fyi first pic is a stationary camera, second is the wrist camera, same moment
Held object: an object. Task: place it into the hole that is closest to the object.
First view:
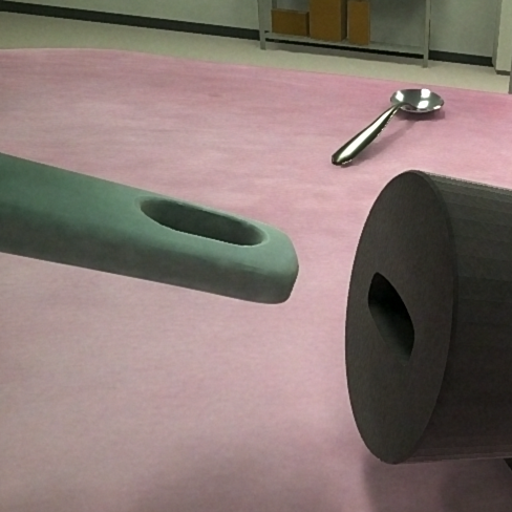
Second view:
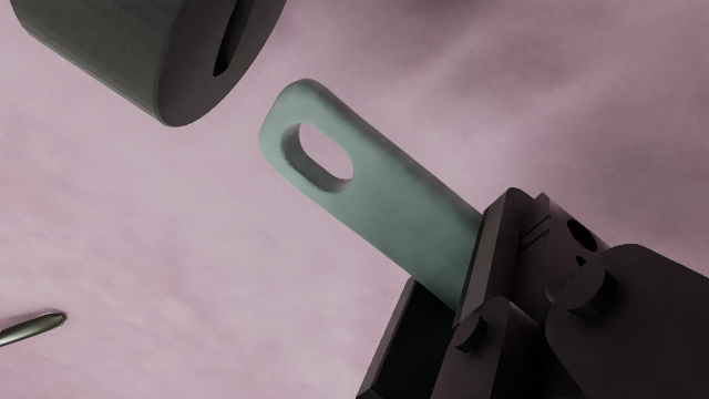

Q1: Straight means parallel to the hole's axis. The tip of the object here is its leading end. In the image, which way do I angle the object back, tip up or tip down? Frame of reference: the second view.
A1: Tip down
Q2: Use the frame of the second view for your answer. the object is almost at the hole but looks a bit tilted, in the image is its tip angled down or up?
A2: its tip is angled up.
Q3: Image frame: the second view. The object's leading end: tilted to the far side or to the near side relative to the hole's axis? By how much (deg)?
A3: 8 degrees to the far side
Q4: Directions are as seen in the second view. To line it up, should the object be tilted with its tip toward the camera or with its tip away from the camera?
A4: Tilt it 8° with its tip toward the camera.
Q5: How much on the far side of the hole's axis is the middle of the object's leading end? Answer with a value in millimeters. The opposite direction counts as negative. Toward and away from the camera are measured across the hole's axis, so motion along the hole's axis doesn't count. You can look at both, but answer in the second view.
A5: 3.0
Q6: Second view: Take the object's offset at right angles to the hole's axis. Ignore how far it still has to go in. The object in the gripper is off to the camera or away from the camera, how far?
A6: Away from the camera, 3.0 mm.
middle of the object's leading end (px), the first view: [291, 266]
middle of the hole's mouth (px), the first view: [389, 314]
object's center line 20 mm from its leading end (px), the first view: [153, 233]
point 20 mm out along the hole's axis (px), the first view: [261, 305]
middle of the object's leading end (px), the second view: [272, 111]
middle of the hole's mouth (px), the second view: [235, 28]
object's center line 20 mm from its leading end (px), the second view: [346, 169]
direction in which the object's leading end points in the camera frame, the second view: [-0.78, -0.62, 0.08]
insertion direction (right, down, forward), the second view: [-0.83, -0.56, -0.05]
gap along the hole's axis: 14.5 mm
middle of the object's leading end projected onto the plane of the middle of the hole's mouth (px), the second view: [214, 72]
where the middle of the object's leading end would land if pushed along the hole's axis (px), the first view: [376, 275]
